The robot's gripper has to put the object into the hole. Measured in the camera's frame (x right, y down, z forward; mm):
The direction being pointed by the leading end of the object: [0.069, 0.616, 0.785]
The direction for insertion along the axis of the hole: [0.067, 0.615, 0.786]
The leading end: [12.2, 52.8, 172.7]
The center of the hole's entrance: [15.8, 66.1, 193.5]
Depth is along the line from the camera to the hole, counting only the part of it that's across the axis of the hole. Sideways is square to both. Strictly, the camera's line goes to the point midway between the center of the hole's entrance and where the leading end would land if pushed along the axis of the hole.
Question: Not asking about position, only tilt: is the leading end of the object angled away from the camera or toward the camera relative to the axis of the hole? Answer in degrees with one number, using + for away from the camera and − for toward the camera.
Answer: 0
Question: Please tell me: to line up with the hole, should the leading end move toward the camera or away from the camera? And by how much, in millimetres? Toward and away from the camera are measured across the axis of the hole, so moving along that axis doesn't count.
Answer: away, 2.4 mm
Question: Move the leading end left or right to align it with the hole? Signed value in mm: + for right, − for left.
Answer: 1.9
